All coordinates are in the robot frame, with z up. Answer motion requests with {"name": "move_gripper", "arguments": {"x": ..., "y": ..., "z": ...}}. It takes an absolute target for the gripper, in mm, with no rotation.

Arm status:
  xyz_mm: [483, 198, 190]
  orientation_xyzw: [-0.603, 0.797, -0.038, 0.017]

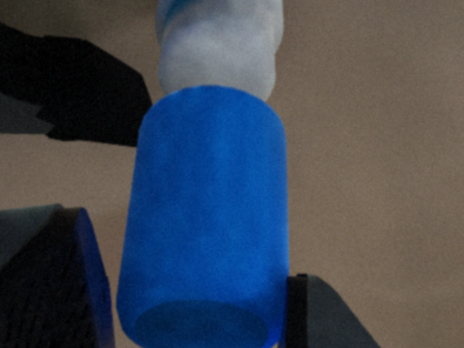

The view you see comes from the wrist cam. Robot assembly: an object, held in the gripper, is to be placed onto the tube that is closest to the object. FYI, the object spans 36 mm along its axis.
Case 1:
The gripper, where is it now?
[483, 198, 190]

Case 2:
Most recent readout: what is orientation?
[-0.603, 0.797, -0.038, 0.017]

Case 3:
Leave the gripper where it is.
{"name": "move_gripper", "arguments": {"x": 483, "y": 198, "z": 190}}

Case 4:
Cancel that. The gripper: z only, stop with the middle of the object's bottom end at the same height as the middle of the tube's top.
{"name": "move_gripper", "arguments": {"x": 483, "y": 198, "z": 173}}
